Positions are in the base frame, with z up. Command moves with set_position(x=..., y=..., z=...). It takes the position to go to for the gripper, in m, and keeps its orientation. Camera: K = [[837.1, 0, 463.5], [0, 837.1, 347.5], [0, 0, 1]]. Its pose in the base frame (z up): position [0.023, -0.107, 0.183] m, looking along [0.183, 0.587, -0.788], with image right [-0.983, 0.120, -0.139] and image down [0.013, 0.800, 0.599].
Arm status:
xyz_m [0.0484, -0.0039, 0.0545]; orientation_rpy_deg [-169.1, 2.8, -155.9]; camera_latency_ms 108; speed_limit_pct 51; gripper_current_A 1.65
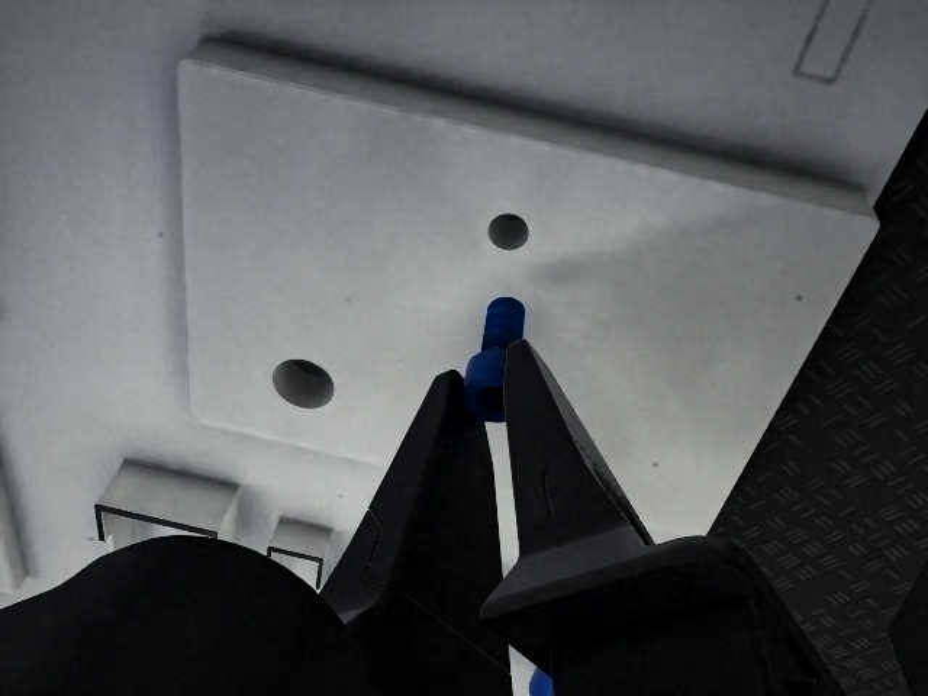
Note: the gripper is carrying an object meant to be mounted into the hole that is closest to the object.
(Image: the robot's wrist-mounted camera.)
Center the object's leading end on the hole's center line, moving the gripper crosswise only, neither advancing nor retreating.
set_position(x=0.0484, y=-0.0151, z=0.0545)
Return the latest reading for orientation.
[-169.1, 2.8, -155.9]
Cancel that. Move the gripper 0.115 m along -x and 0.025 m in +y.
set_position(x=-0.0666, y=0.0211, z=0.0545)
